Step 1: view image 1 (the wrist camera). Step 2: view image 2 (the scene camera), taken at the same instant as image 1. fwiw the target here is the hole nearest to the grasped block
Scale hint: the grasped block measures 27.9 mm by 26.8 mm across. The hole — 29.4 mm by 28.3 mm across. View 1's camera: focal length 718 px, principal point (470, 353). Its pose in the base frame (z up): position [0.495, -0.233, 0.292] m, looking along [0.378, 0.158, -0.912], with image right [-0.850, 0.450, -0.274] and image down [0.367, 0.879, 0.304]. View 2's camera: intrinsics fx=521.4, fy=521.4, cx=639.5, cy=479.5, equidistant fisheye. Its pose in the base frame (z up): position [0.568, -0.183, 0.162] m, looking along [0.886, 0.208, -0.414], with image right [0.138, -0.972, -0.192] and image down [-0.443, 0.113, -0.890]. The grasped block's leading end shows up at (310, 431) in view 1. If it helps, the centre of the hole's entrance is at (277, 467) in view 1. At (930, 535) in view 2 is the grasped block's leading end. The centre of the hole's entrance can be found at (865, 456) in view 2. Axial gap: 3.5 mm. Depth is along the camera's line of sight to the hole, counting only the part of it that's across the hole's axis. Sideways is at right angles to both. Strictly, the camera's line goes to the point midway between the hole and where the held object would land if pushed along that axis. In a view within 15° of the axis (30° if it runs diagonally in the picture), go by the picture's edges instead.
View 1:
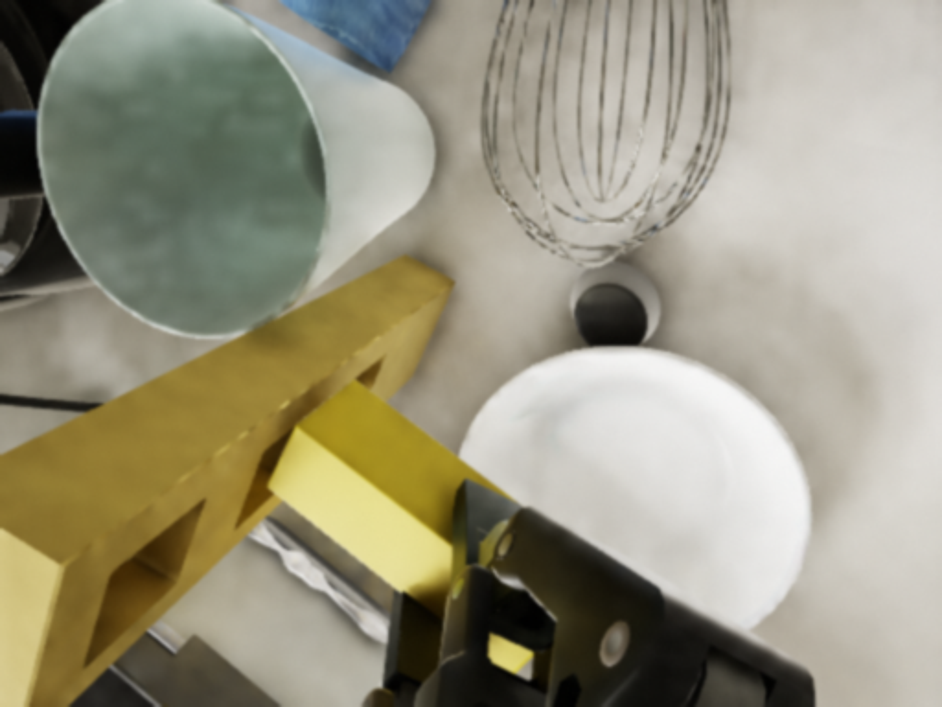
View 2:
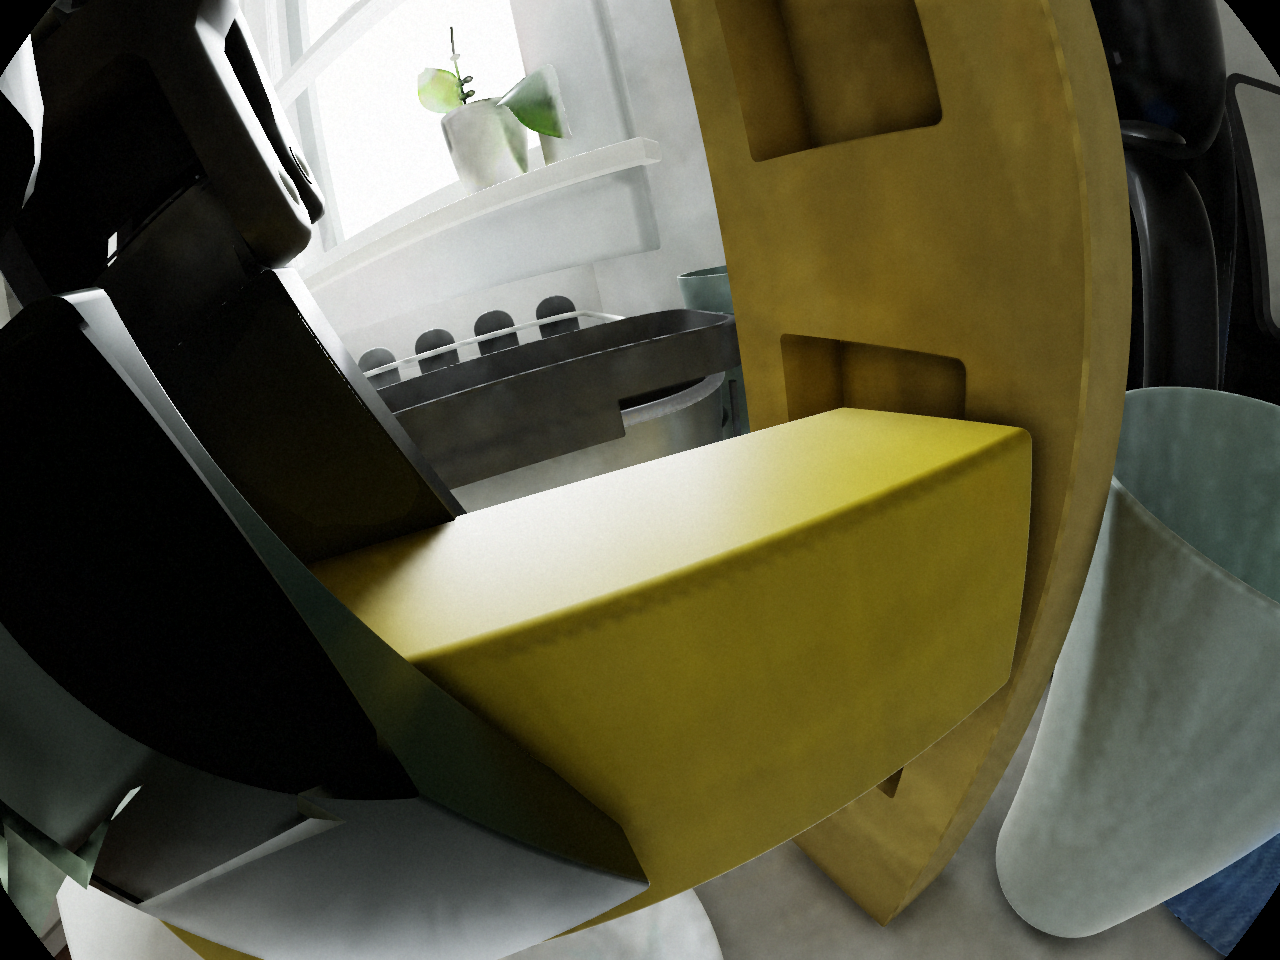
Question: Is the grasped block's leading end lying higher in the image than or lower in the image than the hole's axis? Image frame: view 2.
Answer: Lower
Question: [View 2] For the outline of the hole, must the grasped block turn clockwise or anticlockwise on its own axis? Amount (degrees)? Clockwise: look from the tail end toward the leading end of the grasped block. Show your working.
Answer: Across its leading end, its midline runs from (926, 413) to (927, 638)
Matched to the hole, that would run from (942, 416) to (914, 630)
So it's rolled about 9° anticlockwise
So: Clockwise, 9 degrees
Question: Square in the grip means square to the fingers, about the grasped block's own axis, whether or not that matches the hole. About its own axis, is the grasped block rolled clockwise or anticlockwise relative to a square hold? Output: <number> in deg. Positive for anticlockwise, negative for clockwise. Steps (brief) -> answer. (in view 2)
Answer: Across its leading end, its midline runs from (926, 413) to (927, 638)
Square in the fingers, that would run from (951, 420) to (907, 625)
So it's rolled about 14° anticlockwise
So: 14
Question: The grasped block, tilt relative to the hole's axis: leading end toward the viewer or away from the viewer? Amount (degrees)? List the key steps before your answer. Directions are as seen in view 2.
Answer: If it were straight, the grasped block would be seen about 43° from end-on
It's seen about 45° from end-on
Its tail end leans 45 - 43 = 2° away from the viewer, so its leading end points toward the viewer
So: Toward, 2 degrees
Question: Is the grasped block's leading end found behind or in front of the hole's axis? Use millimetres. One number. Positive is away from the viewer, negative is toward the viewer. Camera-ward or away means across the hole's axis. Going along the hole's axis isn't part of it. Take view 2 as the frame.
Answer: -5.9
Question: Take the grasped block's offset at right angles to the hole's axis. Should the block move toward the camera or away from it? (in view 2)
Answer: away
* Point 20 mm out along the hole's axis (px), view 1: (338, 503)
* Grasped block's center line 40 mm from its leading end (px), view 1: (425, 519)
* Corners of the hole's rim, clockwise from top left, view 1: (263, 451), (318, 407), (288, 481), (232, 532)
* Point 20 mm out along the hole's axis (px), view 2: (747, 519)
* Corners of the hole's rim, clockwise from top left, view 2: (779, 332), (966, 359), (945, 593), (795, 518)
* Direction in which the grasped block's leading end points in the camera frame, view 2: [0.92, -0.27, 0.29]
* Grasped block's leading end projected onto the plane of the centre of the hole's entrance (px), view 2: (946, 523)
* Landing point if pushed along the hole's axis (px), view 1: (300, 424)
